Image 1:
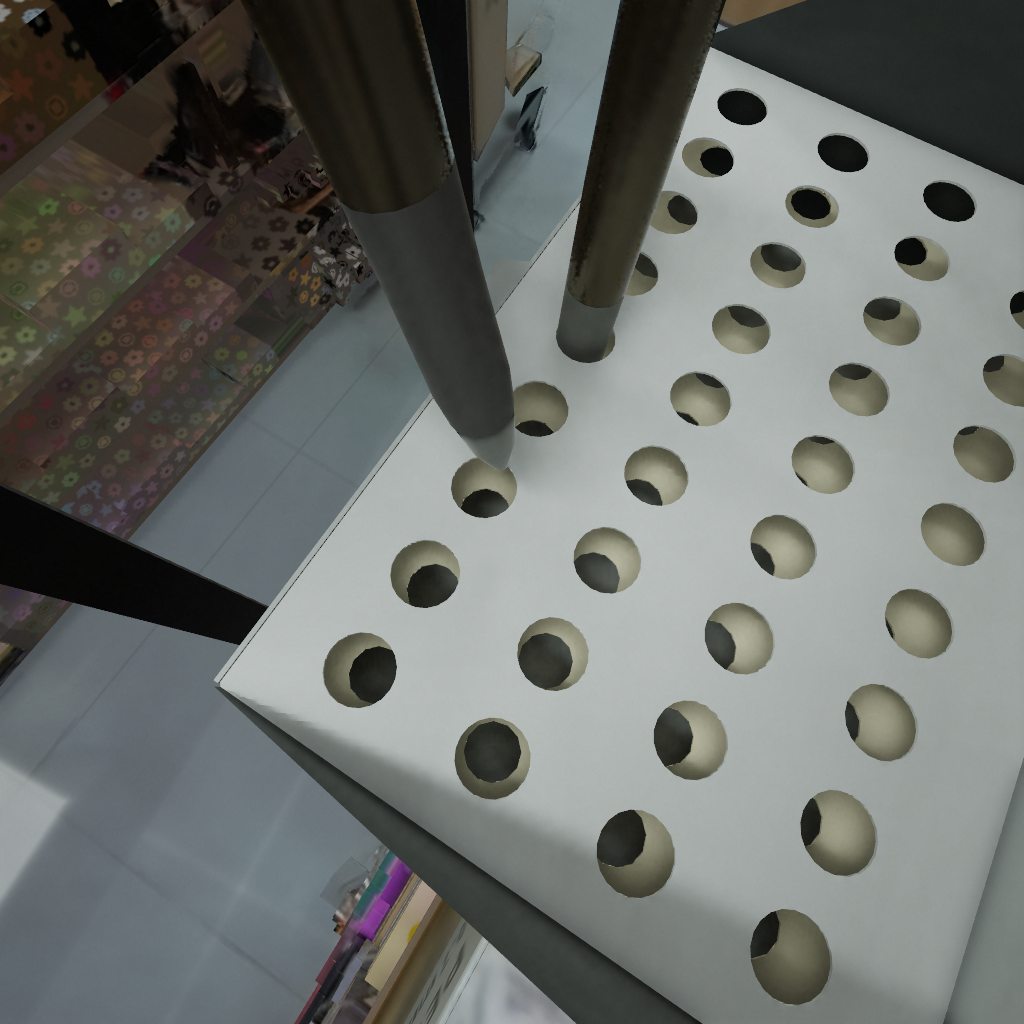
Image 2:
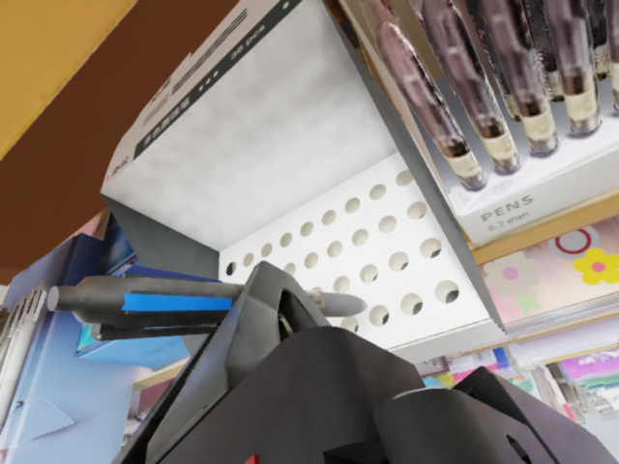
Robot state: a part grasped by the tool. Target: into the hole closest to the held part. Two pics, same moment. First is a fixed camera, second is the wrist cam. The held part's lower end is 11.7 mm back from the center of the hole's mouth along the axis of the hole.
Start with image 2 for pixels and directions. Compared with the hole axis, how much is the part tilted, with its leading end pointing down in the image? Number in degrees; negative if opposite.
-11
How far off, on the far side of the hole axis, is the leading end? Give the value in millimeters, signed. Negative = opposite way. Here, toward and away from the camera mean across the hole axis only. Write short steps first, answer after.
Image 2: leading end at (365, 305), hole at (378, 315)
Image 1: leading end at (501, 464), hole at (484, 486)
Let g be the gap along the axis, d the offset away from image 2's camera, and s the offset downward in image 2
s ≈ -1.3 mm
In image 2 it looks 8.1 mm out along the axis: 0.49 g + 0.87 d + 0.01 s = 8.1
In image 1 it looks 2.9 mm across the axis (right is positive): 0.98 d - 0.21 s = 2.9
Solving: g = 11.8 mm, d = 2.7 mm
Final answer: 2.7
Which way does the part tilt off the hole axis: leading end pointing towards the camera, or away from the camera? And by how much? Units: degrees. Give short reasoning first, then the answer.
Leading end at (365, 305)
50 mm back along its center line: (313, 304)
If it were straight, that would be at (309, 275)
The difference has a component of 14.9 px towards the camera
At about 1.85 px/mm, that's 14.9 / 1.85 = 8.1 mm
Its back end leans asin(8.1 / 50) = 9° that way, so its leading end points away from the camera
Final answer: 9 deg away
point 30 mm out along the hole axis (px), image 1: (481, 406)
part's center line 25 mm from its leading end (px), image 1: (463, 361)
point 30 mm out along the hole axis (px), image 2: (350, 300)
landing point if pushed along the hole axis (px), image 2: (375, 311)
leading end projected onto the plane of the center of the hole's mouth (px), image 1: (500, 489)
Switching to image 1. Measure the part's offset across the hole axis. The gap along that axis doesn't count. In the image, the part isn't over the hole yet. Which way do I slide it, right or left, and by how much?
Left, 2.9 mm
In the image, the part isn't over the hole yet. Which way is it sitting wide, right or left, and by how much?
Right, 2.9 mm
